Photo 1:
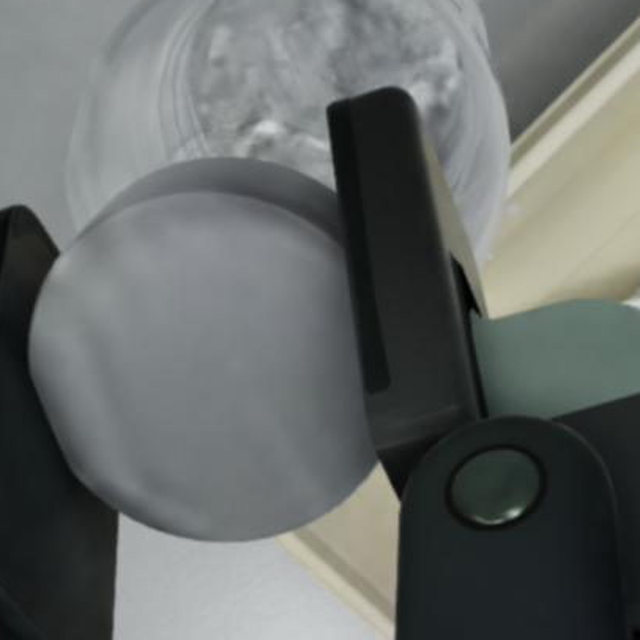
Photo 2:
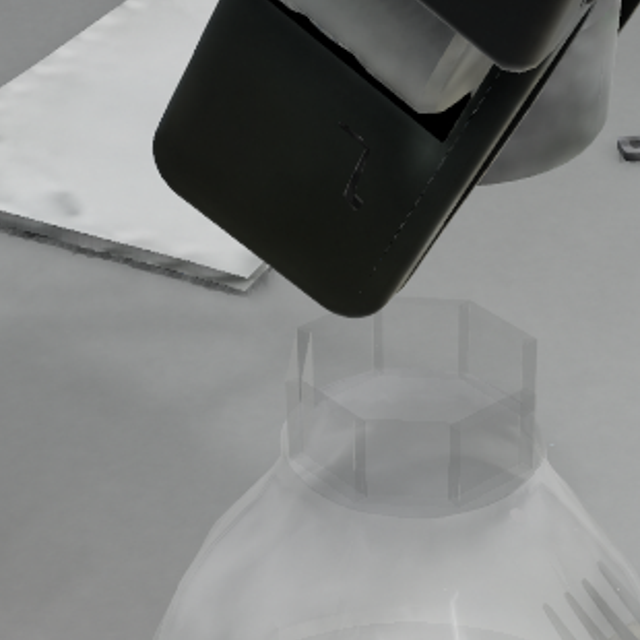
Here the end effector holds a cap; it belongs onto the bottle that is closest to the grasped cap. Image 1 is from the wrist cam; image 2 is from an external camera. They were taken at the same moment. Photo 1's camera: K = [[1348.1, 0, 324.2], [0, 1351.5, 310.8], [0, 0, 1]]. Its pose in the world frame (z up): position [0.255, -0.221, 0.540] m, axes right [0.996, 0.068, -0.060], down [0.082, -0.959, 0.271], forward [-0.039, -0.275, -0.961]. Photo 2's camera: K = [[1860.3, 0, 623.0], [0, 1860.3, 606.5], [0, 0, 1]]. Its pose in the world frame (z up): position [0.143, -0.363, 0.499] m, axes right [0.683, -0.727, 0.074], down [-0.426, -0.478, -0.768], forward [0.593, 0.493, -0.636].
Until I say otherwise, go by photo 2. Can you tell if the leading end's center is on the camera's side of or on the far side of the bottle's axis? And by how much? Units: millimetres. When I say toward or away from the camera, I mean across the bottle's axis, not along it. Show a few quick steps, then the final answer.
Photo 2: leading end at (433, 101), bottle at (414, 360)
Photo 1: leading end at (235, 324), bottle at (247, 252)
Let g be the gap along the axis, d the offset away from photo 2's camera, and s the offset to the right in photo 2
s ≈ 1.5 mm
In photo 2 it looks 21.6 mm out along the axis: 0.85 g + 0.53 d = 21.6
In photo 1 it looks 5.9 mm out along the axis: 0.26 g - 0.91 d + 0.32 s = 5.9
Solving: g = 24.7 mm, d = 1.1 mm
=> 1.1 mm to the far side
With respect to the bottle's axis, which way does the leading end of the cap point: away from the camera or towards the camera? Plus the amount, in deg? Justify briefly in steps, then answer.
If it were straight, the cap would be seen about 65° from end-on
It's seen about 62° from end-on
Its rear end leans 65 - 62 = 3° towards the camera, so its leading end points away from the camera
=> 3 degrees away
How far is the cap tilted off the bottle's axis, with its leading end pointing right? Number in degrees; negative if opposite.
-1
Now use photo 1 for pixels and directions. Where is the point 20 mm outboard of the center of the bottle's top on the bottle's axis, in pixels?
(221, 304)
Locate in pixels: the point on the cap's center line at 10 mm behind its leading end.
(216, 367)
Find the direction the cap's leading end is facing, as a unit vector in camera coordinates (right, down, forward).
[0.08, -0.32, 0.94]
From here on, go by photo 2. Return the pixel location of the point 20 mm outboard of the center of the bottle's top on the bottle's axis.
(415, 160)
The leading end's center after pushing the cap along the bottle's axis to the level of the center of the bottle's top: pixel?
(431, 354)
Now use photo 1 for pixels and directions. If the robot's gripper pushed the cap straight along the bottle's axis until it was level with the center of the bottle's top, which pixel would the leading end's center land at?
(265, 256)
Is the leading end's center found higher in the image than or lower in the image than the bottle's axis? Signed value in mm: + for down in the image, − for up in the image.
0.4
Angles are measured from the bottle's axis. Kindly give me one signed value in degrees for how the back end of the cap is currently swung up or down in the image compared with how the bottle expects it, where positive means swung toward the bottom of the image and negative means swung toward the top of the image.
+3°
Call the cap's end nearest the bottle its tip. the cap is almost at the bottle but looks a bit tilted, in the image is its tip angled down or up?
its tip is angled up.
